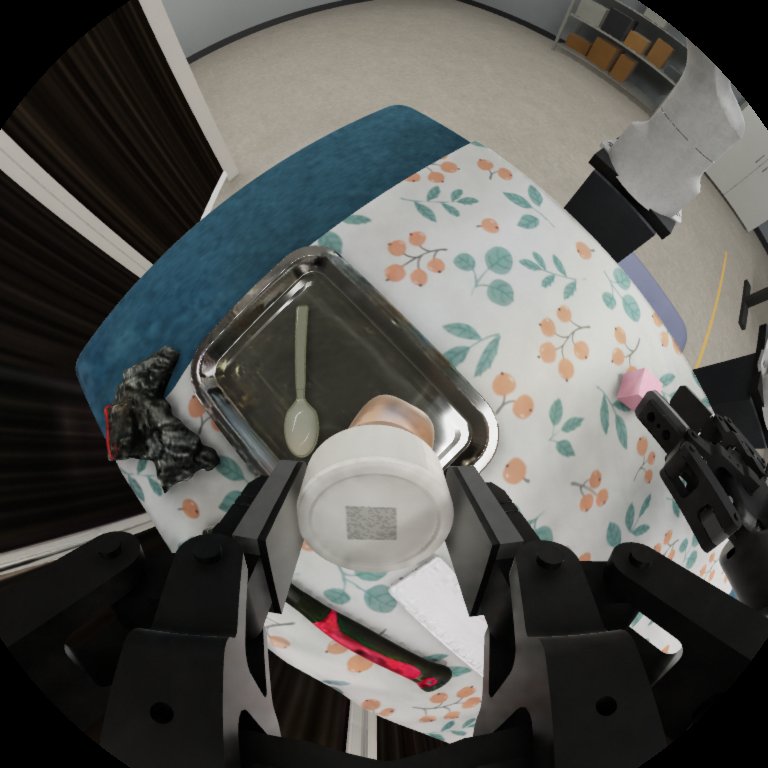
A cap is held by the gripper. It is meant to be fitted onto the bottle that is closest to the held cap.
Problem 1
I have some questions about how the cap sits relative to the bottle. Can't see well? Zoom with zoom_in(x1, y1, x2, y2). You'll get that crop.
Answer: zoom_in(250, 380, 480, 610)
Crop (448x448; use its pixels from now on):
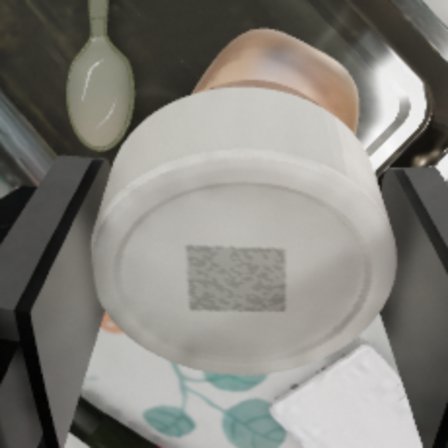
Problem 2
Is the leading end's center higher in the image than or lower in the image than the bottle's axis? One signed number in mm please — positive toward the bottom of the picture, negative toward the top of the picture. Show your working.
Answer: Leading end at (242, 206), bottle at (252, 182)
Gap along the axis ≈ 15.9 mm
Pushed straight on, it lands at (242, 190)
Its miss has a component of 8.6 px toward the bottom of the picture
Scale that way ≈ 5.47 px/mm
Offset = 8.6 / 5.47 = 1.6 mm
=> 1.6
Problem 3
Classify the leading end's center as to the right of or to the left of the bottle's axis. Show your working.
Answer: Leading end at (242, 206), bottle at (252, 182)
Gap along the axis ≈ 15.9 mm
Pushed straight on, it lands at (242, 190)
Its miss has a component of 9.5 px to the left
Scale that way ≈ 5.61 px/mm
Offset = 9.5 / 5.61 = 1.7 mm
=> left
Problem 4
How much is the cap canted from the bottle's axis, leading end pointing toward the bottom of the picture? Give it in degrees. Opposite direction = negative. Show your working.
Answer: Leading end at (242, 206)
10 mm back along its center line: (242, 247)
If it were straight, that would be at (242, 218)
The difference has a component of 31.0 px toward the bottom of the picture
At about 6.91 px/mm, that's 31.0 / 6.91 = 4.5 mm
Its rear end leans asin(4.5 / 10) = 27° that way, so its leading end points toward the top of the picture
=> -27
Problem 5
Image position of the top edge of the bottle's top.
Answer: (252, 78)
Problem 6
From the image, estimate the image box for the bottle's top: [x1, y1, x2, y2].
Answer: [150, 80, 353, 279]
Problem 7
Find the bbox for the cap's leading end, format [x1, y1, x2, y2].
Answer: [108, 86, 376, 299]
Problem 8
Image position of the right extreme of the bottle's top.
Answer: (355, 180)
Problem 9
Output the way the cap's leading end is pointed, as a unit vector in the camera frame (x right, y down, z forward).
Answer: [-0.03, -0.32, 0.95]
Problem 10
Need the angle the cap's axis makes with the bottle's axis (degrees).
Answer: 27°
